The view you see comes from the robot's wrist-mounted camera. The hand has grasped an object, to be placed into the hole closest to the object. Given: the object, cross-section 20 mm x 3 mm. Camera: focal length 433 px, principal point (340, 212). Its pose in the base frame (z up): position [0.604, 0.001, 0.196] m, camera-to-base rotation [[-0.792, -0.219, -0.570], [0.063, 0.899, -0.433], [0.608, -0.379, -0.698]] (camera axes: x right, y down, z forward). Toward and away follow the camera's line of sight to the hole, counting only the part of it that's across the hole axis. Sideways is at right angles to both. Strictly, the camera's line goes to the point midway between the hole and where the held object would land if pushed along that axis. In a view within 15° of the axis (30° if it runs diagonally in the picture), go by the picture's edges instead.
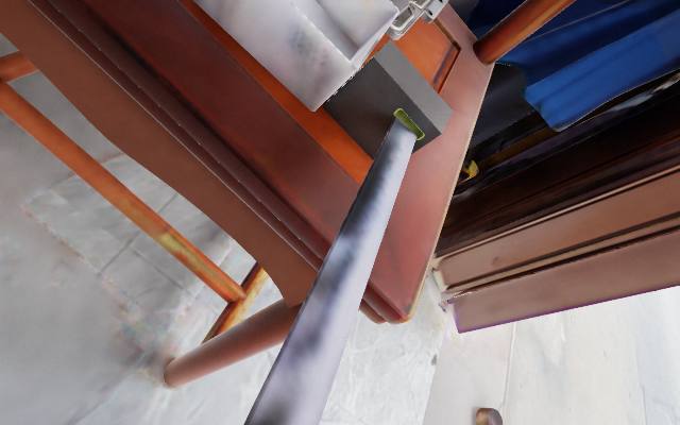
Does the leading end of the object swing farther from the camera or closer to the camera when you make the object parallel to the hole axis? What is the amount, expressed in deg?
Closer, 11°
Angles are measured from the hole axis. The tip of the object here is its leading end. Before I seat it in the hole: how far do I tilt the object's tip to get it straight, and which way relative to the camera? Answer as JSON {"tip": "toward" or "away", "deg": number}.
{"tip": "toward", "deg": 11}
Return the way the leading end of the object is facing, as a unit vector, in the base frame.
[-0.56, -0.81, -0.19]
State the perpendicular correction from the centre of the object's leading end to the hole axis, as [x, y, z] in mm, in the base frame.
[0.2, -0.1, 3.6]
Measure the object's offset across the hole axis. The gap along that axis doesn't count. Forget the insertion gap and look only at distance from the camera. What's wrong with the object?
Too far from the camera.
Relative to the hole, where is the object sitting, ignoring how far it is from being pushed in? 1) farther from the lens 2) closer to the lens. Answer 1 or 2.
1
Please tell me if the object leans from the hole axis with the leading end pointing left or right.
Left
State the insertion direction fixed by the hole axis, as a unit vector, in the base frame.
[-0.57, -0.82, 0.00]
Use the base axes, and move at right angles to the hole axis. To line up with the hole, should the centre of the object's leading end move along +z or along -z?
+z
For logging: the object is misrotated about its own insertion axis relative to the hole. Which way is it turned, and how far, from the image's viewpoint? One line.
counterclockwise 6 degrees
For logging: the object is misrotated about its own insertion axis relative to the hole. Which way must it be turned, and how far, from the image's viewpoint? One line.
clockwise 6 degrees
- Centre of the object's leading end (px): (405, 128)
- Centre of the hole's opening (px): (409, 124)
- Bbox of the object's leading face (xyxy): [392, 117, 417, 139]
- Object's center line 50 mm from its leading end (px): (392, 160)
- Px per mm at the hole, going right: 1.5
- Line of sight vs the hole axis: 33°
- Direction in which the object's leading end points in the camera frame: [0.27, -0.53, 0.80]
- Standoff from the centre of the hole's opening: 1.3 mm
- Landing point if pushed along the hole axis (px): (405, 127)
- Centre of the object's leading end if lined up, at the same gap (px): (408, 125)
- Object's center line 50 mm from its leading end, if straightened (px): (380, 168)
